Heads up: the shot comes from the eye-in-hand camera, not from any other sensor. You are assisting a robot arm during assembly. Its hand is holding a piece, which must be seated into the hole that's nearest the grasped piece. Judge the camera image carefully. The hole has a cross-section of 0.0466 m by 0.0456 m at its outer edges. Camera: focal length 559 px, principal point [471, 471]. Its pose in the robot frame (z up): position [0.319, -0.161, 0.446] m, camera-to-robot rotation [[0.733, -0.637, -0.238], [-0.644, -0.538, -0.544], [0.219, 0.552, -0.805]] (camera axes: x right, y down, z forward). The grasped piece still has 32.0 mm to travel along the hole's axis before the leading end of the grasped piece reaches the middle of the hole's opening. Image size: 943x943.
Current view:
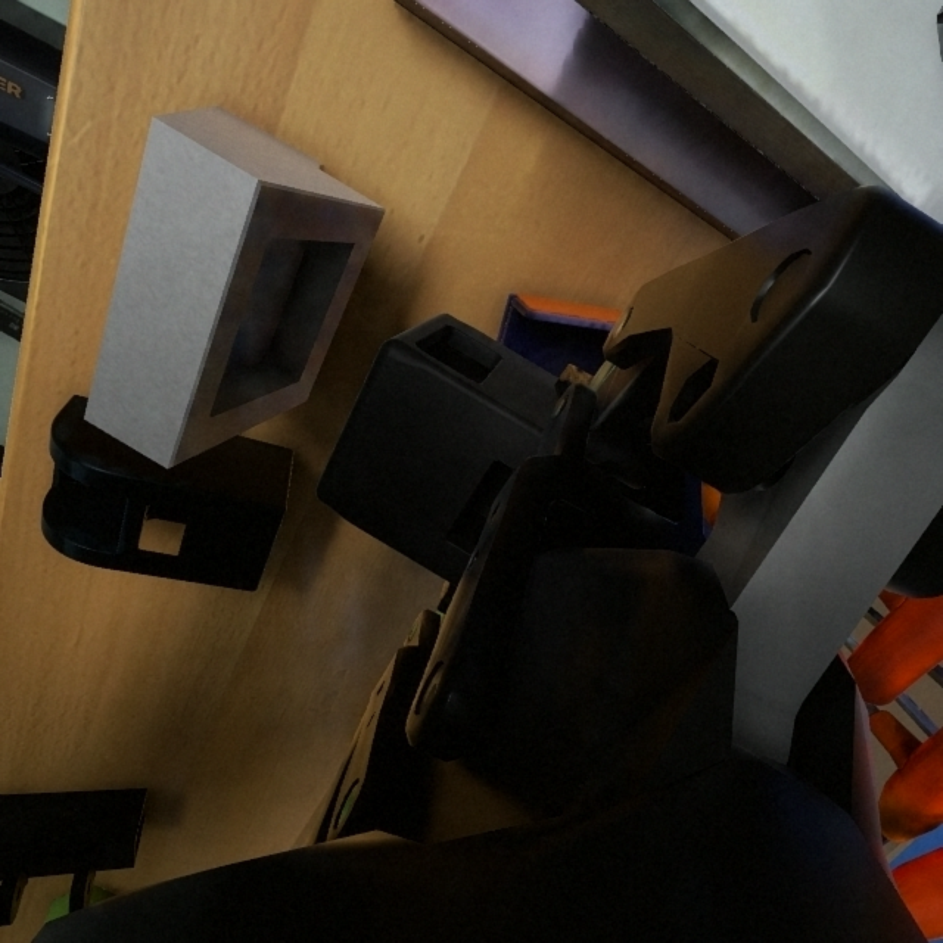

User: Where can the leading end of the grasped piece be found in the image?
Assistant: [378, 397]
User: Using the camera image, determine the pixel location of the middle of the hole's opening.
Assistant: [287, 324]
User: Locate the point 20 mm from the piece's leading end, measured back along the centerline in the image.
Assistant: [445, 437]
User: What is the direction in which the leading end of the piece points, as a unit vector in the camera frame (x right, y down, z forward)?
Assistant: [-0.86, -0.52, -0.01]
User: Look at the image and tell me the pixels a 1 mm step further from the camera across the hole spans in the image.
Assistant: 1.6
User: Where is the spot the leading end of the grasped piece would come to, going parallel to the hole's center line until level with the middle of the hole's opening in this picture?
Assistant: [271, 332]
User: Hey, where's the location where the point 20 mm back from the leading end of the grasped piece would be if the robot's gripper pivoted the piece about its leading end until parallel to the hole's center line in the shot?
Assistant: [446, 437]
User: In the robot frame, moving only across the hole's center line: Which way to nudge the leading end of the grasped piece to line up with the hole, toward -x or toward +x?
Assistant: +x
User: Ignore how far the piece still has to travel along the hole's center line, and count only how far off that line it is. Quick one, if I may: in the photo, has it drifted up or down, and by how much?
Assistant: Down, 4.1 mm
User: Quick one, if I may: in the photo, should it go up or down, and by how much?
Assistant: Up, 4.1 mm
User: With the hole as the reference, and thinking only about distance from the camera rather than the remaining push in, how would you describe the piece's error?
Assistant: Closer to the camera than the target
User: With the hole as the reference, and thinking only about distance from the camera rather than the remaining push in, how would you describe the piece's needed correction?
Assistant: Further from the camera
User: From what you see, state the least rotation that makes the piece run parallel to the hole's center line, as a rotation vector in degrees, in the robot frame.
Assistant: [-1, 0, 0]
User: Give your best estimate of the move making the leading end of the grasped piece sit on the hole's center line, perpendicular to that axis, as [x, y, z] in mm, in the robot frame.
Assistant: [2.6, -2.6, -6.2]
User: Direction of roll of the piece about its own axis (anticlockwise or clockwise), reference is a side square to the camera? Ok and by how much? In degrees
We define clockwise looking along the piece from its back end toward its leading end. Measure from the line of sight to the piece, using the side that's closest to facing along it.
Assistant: 25 degrees anticlockwise
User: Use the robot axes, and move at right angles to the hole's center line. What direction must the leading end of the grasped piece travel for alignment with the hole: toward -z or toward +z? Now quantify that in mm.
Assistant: 6.2 mm -z
